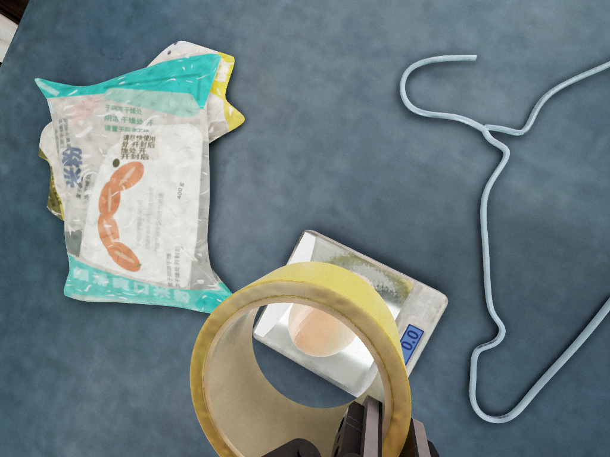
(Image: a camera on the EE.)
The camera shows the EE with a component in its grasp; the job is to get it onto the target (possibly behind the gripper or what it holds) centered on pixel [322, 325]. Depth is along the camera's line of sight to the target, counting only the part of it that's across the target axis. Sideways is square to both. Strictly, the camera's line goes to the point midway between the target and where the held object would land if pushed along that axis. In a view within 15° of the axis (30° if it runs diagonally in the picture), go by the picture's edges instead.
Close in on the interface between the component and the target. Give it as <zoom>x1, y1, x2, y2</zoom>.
<zoom>160, 187, 430, 457</zoom>
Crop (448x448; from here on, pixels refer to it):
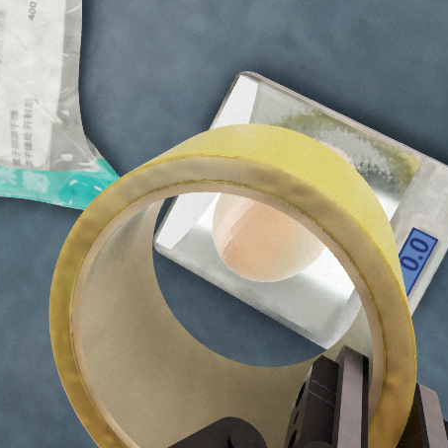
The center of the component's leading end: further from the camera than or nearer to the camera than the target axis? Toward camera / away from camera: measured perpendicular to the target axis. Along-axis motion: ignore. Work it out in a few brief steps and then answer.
Leading end at (254, 259), target at (269, 229)
Gap along the axis ≈ 10.5 mm
Pushed straight on, it lands at (258, 250)
Its miss has a component of 23.4 px further from the camera
Scale that way ≈ 2.53 px/mm
Offset = 23.4 / 2.53 = 9.2 mm
Answer: Further
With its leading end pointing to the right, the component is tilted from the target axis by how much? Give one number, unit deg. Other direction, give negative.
0
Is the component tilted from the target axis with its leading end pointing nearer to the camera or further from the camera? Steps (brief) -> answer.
If it were straight, the component would be seen about 21° from end-on
It's seen about 26° from end-on
Its rear end leans 26 - 21 = 5° further from the camera, so its leading end points nearer to the camera
Answer: Nearer
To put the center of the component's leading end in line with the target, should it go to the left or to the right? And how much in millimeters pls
0.4 mm right
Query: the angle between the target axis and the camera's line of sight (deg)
17
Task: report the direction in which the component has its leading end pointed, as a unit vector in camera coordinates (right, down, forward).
[0.22, -0.05, 0.97]
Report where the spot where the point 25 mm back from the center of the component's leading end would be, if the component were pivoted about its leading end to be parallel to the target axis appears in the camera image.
(243, 286)
